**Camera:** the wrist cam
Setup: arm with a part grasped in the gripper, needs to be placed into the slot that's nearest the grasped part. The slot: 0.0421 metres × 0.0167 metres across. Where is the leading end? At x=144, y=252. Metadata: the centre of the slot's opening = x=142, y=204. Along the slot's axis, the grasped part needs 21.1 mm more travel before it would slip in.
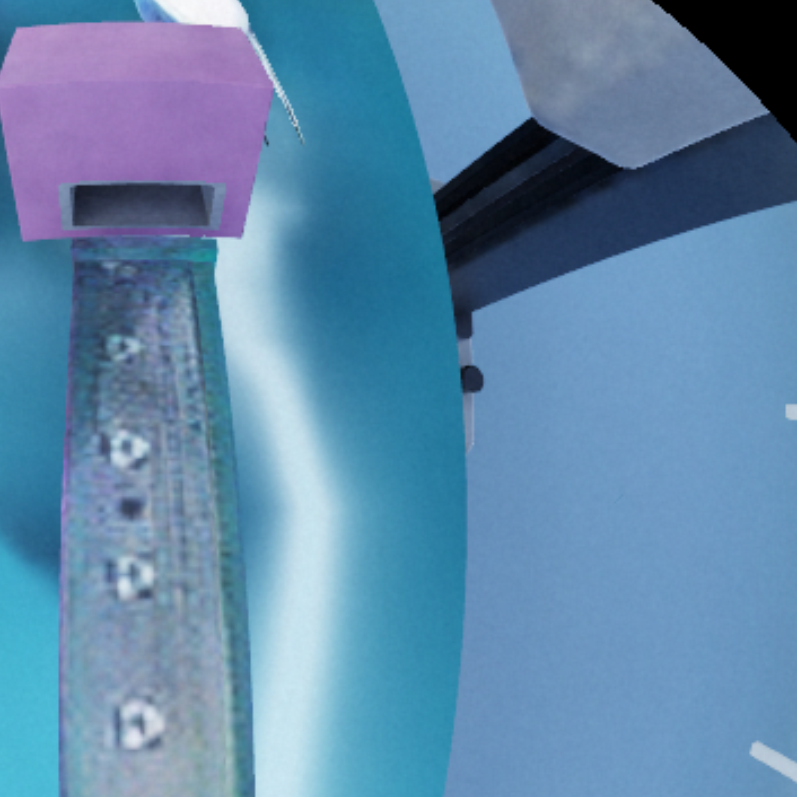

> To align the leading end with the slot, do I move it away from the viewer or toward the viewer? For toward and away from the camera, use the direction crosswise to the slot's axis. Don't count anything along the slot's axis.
toward

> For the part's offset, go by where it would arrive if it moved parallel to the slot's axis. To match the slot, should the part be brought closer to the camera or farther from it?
Closer

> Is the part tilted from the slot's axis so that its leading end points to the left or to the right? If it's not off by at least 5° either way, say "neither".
neither
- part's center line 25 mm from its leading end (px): x=146, y=310
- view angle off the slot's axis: 35°
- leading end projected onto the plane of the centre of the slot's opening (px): x=140, y=211
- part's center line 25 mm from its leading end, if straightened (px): x=148, y=311
